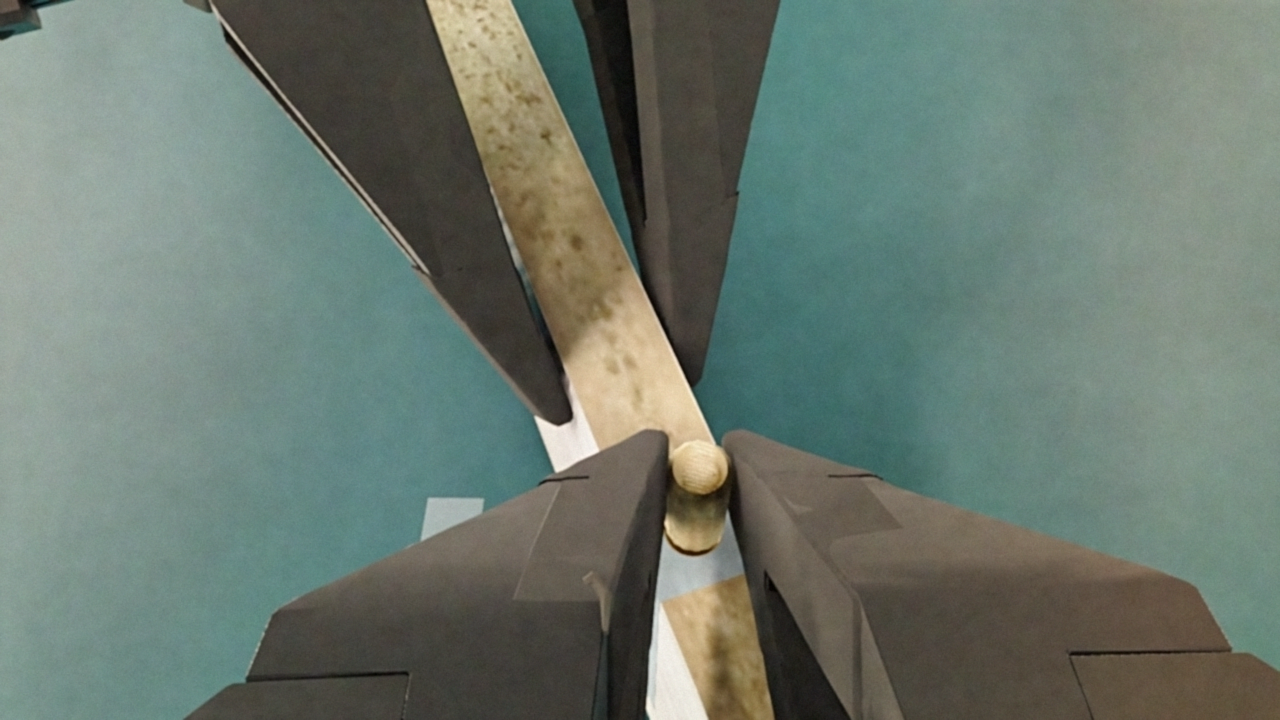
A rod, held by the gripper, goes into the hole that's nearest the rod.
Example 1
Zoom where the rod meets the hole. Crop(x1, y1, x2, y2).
crop(510, 310, 830, 630)
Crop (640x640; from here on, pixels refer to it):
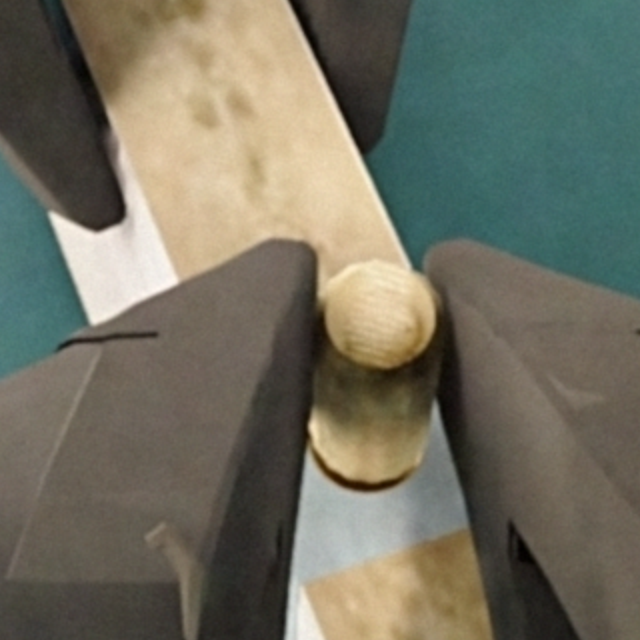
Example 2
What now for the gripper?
Tilt the rod's top 12 degrees to the far side, pivoting on its bottom. Move the rod 2 mm to the far side. Then guide it straight in.
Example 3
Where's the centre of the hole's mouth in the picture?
(366, 441)
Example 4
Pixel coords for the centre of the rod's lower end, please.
(369, 430)
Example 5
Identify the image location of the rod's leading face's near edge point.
(366, 487)
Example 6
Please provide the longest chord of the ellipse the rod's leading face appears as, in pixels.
118
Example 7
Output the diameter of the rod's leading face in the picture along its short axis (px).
112
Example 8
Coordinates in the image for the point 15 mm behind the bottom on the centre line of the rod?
(375, 364)
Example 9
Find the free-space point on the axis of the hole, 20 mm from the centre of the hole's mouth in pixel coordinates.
(374, 295)
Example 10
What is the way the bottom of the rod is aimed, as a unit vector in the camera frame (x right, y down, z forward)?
[0.01, 0.38, 0.92]
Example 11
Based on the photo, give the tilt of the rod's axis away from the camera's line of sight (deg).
16
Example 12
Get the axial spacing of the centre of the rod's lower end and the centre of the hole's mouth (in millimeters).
5
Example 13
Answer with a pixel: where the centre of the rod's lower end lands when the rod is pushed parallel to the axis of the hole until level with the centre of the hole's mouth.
(367, 465)
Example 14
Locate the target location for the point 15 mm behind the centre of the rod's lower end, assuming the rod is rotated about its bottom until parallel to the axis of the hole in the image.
(376, 319)
